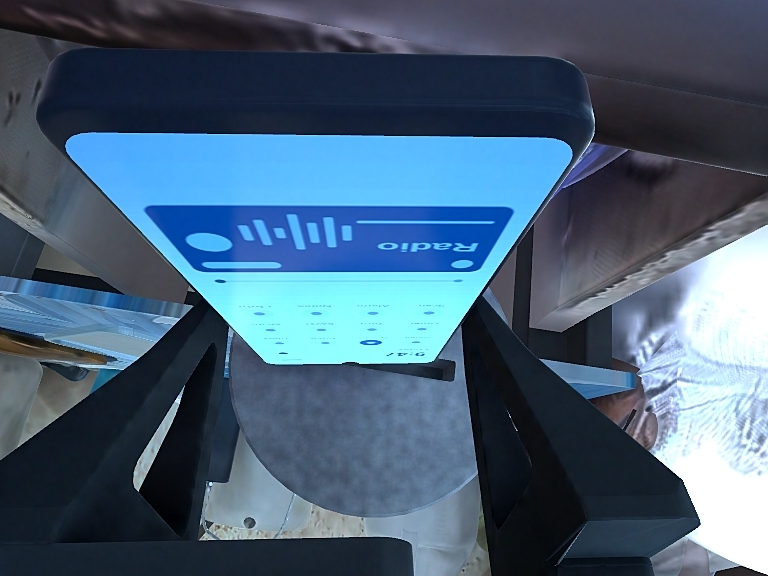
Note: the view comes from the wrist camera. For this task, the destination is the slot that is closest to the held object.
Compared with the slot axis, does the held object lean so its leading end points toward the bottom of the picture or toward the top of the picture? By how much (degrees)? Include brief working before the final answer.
Leading end at x=350, y=354
50 mm back along its center line: x=347, y=322
If it were straight, that would be at x=359, y=328
The difference has a component of 5.7 px toward the top of the picture
At about 2.99 px/mm, that's 5.7 / 2.99 = 1.9 mm
Its tail end leans asin(1.9 / 50) = 2° that way, so its leading end points toward the bottom of the picture
Answer: 2° down

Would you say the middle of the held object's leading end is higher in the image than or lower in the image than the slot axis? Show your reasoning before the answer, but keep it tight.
Leading end at x=350, y=354, slot at x=377, y=359
Gap along the axis ≈ 16.1 mm
Pushed straight in, it lands at x=348, y=360
Its miss has a component of 2.2 px toward the bottom of the picture
Scale that way ≈ 2.19 px/mm
Offset = 2.2 / 2.19 = 1.0 mm
Answer: Lower

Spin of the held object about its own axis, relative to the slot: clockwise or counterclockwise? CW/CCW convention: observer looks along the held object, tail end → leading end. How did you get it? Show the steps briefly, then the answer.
Across its leading end, its midline runs from x=273, y=355 to x=426, y=354
Matched to the slot, that would run from x=275, y=343 to x=426, y=366
So it's rolled about 9° counterclockwise
Answer: Counterclockwise

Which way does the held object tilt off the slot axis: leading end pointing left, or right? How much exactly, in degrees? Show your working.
Leading end at x=350, y=354
50 mm back along its center line: x=347, y=322
If it were straight, that would be at x=359, y=328
The difference has a component of 12.2 px left
At about 3.07 px/mm, that's 12.2 / 3.07 = 4.0 mm
Its tail end leans asin(4.0 / 50) = 5° that way, so its leading end points right
Answer: 5° right

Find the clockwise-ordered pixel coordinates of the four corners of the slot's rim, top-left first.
x=301, y=335, x=456, y=361, x=454, y=382, x=296, y=357

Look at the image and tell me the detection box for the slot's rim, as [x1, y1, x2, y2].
[296, 335, 456, 382]

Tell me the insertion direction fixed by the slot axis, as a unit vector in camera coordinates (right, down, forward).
[-0.12, 0.30, 0.95]

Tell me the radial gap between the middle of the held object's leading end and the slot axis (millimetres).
13.4
